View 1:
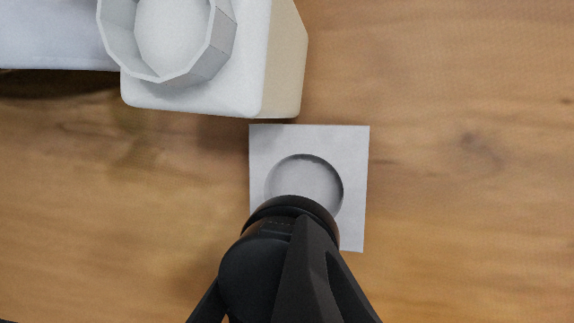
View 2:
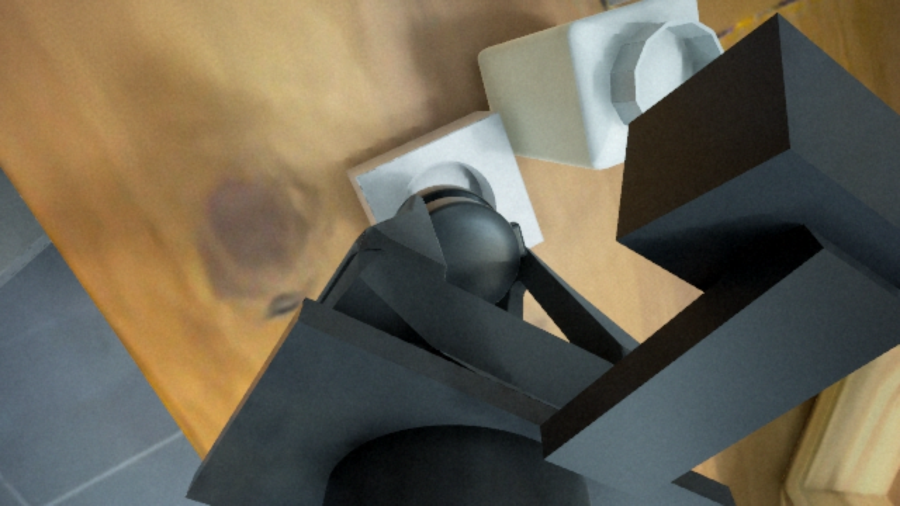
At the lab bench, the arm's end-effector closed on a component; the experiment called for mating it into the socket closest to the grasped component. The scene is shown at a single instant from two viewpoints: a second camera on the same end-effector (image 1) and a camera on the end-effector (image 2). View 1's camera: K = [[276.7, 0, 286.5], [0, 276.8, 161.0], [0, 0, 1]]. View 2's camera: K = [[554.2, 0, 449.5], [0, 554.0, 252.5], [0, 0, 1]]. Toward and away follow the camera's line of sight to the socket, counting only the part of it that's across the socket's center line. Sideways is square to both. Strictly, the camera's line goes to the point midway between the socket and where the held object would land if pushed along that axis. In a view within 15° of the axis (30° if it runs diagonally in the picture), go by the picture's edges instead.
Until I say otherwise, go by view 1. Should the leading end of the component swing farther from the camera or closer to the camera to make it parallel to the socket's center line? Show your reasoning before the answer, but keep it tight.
If it were straight, the component would be seen about 26° from end-on
It's seen about 32° from end-on
Its rear end leans 32 - 26 = 6° farther from the camera, so its leading end points closer to the camera
=> farther
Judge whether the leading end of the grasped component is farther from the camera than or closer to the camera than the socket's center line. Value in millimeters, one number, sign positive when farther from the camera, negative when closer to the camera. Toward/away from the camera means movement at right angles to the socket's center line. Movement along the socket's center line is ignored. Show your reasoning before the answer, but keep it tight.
View 1: leading end at (292, 237), socket at (302, 193)
View 2: leading end at (443, 238), socket at (450, 211)
Let g be the gap along the axis, d the offset away from view 1's camera, and s the offset to the right in view 1
s ≈ 5.7 mm
In view 1 it looks 20.3 mm out along the axis: 0.3 g + 0.95 d - 0.06 s = 20.3
In view 2 it looks 2.7 mm out along the axis: 0.36 g - 0.83 d + 0.42 s = 2.7
Solving: g = 29.5 mm, d = 12.4 mm
=> 12.4
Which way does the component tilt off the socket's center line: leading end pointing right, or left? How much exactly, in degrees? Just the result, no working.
4° left
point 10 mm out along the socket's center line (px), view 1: (299, 198)
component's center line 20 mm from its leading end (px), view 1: (284, 263)
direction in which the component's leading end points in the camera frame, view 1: [0.19, -0.26, 0.95]
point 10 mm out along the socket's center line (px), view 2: (457, 215)
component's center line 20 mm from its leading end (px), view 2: (455, 252)
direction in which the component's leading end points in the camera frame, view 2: [-0.22, -0.30, 0.93]
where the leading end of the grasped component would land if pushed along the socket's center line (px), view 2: (423, 224)
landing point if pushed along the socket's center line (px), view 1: (302, 216)
